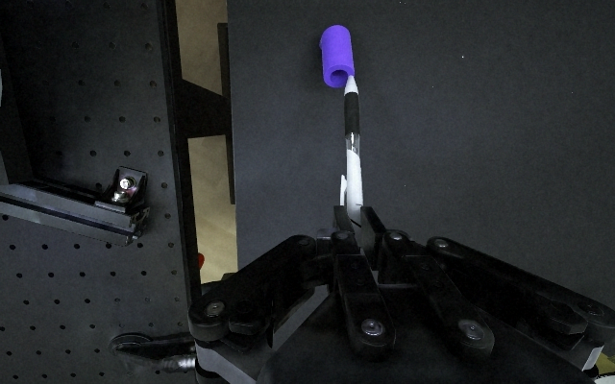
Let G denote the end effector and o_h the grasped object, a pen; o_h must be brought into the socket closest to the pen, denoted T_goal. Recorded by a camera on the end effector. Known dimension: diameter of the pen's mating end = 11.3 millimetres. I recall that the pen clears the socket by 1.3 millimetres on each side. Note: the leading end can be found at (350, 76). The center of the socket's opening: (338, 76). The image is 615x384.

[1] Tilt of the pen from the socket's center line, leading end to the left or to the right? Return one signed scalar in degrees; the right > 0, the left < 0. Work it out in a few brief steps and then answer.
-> Leading end at (350, 76)
50 mm back along its center line: (352, 132)
If it were straight, that would be at (356, 132)
The difference has a component of 4.3 px to the left
At about 1.45 px/mm, that's 4.3 / 1.45 = 3.0 mm
Its rear end leans asin(3.0 / 50) = 3° that way, so its leading end points to the right
=> 3
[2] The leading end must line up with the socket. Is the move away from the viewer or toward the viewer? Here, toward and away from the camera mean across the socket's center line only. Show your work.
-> Leading end at (350, 76), socket at (338, 76)
Gap along the axis ≈ 0.2 mm
Pushed straight in, it lands at (350, 76)
Its miss has a component of 1.9 px away from the viewer
Scale that way ≈ 0.97 px/mm
Offset = 1.9 / 0.97 = 2.0 mm
=> toward
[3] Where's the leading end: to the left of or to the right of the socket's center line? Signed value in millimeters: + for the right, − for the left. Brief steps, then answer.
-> Leading end at (350, 76), socket at (338, 76)
Gap along the axis ≈ 0.2 mm
Pushed straight in, it lands at (350, 76)
Its miss has a component of 11.8 px to the right
Scale that way ≈ 1.33 px/mm
Offset = 11.8 / 1.33 = 8.9 mm
=> 8.9
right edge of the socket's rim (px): (348, 75)
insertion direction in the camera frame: [-0.03, -0.93, 0.37]
